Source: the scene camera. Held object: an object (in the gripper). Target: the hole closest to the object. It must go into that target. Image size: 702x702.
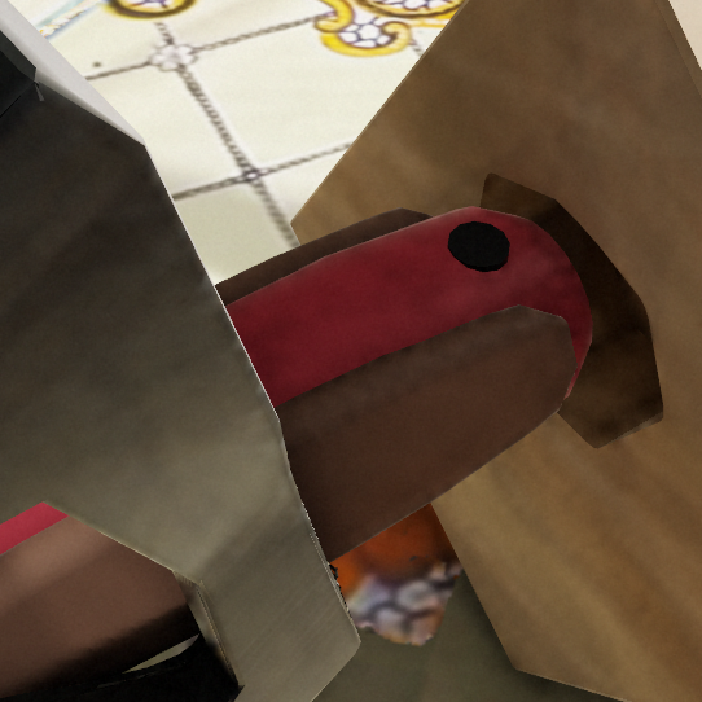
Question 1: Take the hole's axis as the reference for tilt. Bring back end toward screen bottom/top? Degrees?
Toward screen top, 2°

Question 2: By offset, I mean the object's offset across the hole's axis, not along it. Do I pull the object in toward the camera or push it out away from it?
Push it out away from the camera, 2.3 mm.

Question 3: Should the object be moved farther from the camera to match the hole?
Yes

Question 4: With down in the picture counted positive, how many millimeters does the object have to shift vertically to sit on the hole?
3.7 mm

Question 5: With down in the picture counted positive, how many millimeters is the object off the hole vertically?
-3.7 mm

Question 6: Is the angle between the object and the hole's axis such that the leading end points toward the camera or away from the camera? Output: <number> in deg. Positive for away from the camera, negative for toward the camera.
3
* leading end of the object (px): (546, 286)
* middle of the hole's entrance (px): (561, 315)
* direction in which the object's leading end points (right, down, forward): [0.74, -0.43, 0.51]
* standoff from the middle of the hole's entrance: 0.0012 m
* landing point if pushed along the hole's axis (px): (554, 282)
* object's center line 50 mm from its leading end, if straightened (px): (107, 500)
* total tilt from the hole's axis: 4°
